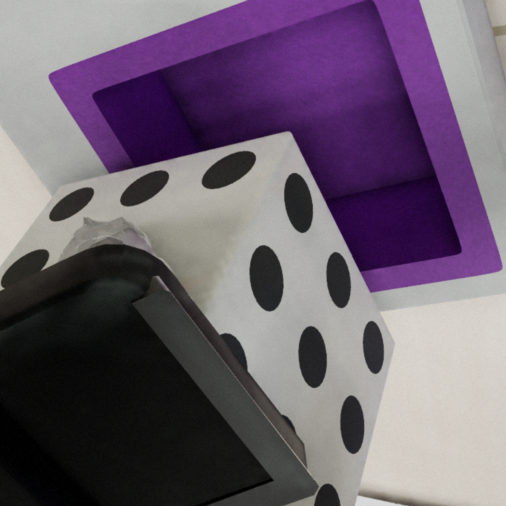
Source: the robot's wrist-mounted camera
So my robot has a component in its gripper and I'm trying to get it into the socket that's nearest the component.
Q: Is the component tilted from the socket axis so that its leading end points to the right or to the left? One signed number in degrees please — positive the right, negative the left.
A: 6
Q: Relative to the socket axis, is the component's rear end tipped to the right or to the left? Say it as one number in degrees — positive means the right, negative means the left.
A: -6
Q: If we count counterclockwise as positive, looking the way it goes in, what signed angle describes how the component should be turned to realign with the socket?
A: -2°
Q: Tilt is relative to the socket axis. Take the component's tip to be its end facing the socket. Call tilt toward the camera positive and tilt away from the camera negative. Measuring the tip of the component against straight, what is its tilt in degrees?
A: +3°
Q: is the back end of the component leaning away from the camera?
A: yes
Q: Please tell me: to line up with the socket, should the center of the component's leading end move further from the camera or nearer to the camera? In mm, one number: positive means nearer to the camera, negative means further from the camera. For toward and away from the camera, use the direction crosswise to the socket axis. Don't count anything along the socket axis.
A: 17.0
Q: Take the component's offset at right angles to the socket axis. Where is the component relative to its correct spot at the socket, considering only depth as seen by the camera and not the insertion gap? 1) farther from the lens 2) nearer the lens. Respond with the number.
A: 1
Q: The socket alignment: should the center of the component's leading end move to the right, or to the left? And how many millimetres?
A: Right, 4.9 mm
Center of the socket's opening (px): (280, 175)
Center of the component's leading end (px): (228, 262)
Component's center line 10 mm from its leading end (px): (212, 295)
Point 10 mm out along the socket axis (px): (271, 205)
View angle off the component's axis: 49 deg
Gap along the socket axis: 12.5 mm
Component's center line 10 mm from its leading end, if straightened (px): (217, 296)
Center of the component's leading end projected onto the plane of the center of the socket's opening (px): (240, 225)
